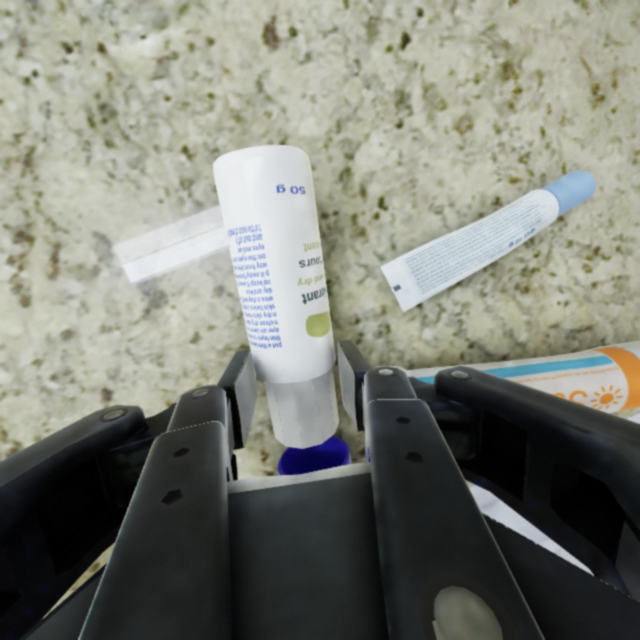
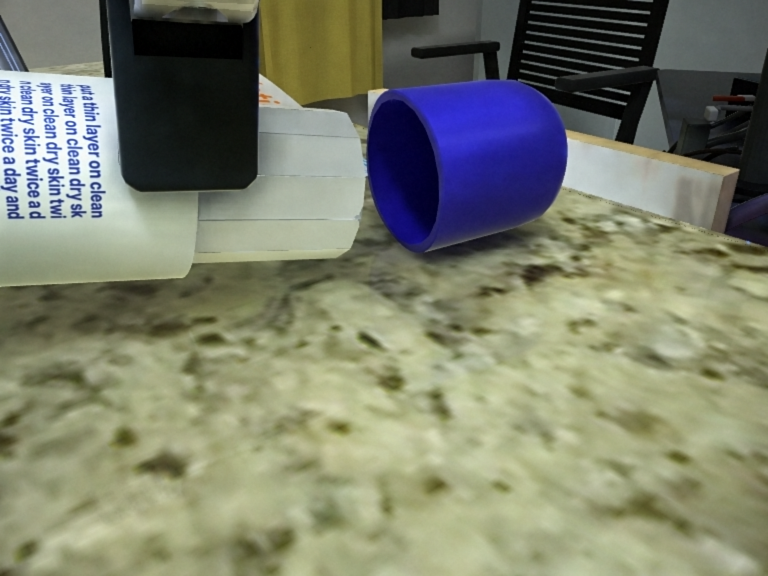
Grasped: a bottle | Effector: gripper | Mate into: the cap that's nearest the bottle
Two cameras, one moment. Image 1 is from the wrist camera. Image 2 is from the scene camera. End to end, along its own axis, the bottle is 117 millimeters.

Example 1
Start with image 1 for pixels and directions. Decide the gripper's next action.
Swing the bottle's rear end 10° to the far side, pivoting on its leading end. Move the bottle 0.8 mm right and 0.5 mm to the far side. Then slide it straight in.
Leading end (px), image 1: (306, 424)
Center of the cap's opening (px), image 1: (313, 455)
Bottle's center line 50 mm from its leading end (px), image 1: (290, 330)
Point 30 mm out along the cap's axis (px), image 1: (303, 399)
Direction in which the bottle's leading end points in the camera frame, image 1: [0.13, 0.95, 0.28]
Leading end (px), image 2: (334, 184)
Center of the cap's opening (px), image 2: (400, 173)
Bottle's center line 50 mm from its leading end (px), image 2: (89, 181)
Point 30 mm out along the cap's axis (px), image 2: (279, 195)
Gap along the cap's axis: 17.4 mm
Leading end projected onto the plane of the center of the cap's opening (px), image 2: (402, 172)
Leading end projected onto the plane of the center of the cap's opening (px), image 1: (312, 456)
